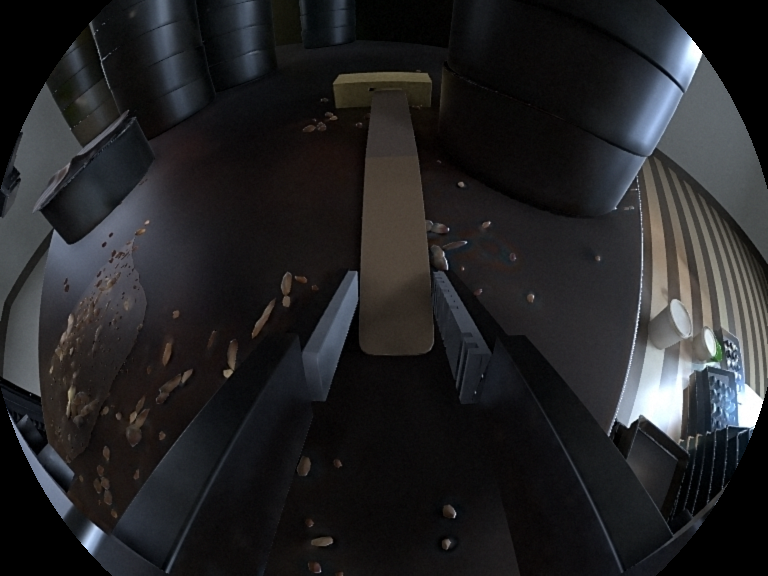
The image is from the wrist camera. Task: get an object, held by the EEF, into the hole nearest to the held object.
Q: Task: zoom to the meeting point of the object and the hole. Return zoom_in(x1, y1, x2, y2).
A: zoom_in(340, 50, 440, 150)
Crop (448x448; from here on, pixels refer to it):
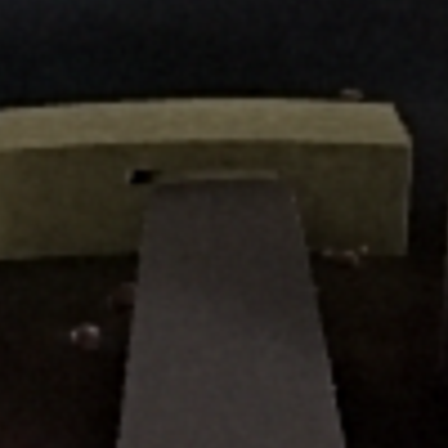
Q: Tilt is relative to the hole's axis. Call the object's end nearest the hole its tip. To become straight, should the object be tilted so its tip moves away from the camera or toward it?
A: It should be tilted so its tip moves away from the camera.
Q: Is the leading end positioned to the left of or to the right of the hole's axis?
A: right
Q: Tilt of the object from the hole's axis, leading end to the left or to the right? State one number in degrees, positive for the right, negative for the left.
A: -2
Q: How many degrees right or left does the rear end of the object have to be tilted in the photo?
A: 2° left.
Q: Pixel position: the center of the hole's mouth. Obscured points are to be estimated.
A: (203,176)
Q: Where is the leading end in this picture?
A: (219,181)
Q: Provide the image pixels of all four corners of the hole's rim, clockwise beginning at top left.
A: (127,171), (280,169), (280,183), (128,185)
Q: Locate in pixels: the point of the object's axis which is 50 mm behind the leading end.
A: (223,277)
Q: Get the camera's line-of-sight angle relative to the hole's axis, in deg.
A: 16 deg
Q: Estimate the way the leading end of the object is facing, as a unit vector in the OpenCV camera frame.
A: [0.00, -0.88, 0.48]
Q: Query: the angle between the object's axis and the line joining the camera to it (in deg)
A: 20 deg
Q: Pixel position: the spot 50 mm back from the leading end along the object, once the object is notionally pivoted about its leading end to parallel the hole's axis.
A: (216,261)
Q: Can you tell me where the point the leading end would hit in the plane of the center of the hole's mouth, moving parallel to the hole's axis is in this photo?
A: (219,178)
